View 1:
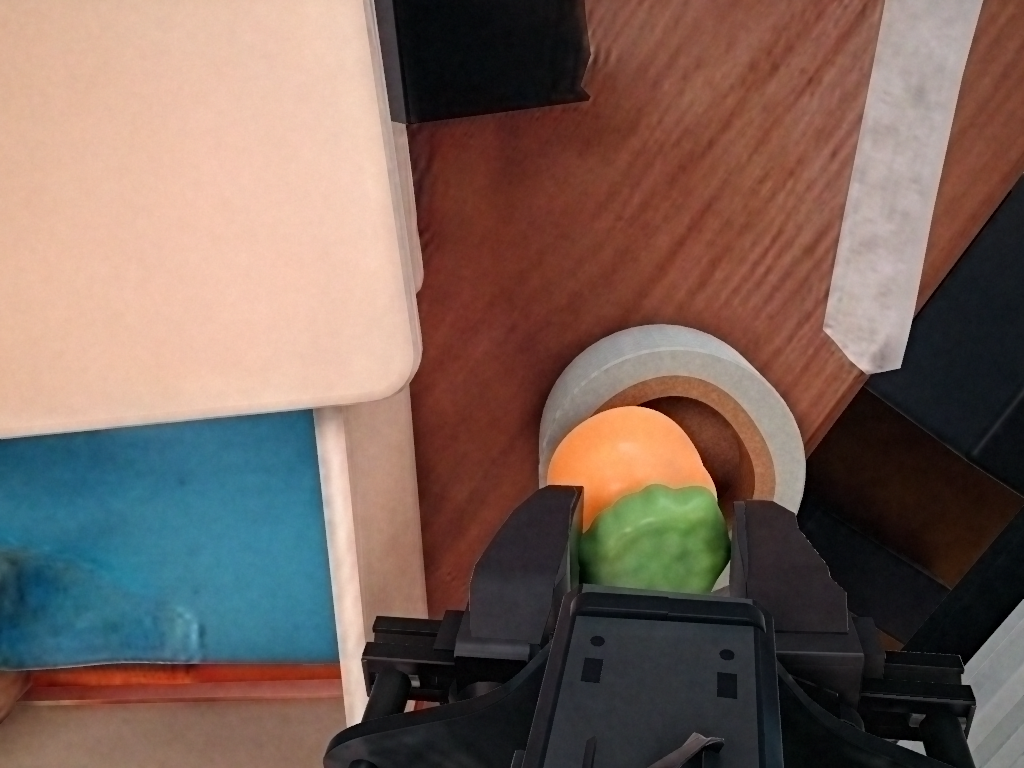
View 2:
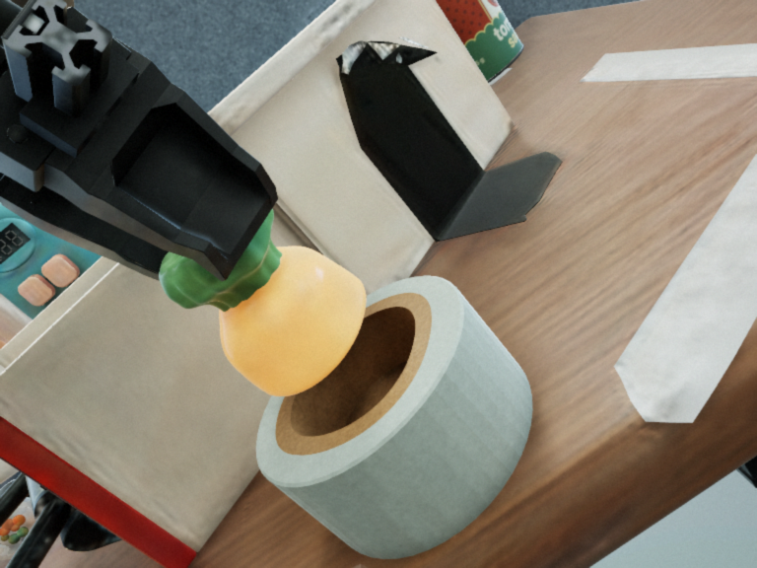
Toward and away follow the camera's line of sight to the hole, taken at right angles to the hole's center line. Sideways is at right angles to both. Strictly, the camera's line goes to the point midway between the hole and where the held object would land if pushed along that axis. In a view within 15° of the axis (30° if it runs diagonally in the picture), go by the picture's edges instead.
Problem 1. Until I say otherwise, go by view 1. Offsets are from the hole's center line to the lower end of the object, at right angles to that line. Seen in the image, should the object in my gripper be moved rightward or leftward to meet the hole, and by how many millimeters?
Rightward, 11 mm
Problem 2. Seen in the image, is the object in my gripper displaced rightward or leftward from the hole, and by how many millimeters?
Leftward, 11 mm
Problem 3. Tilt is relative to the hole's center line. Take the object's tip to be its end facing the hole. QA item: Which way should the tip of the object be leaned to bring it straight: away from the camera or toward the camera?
The tip should be leaned 7° away from the camera.
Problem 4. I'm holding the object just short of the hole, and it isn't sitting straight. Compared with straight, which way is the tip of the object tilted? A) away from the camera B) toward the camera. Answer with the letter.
B
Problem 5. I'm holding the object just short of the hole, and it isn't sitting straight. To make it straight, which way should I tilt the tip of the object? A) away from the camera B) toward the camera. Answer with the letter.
A
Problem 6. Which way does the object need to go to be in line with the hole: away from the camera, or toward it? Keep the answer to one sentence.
It needs to go away from the camera.
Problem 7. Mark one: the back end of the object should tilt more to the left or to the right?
left
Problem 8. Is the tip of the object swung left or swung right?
It's swung left.
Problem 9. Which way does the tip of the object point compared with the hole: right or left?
Left
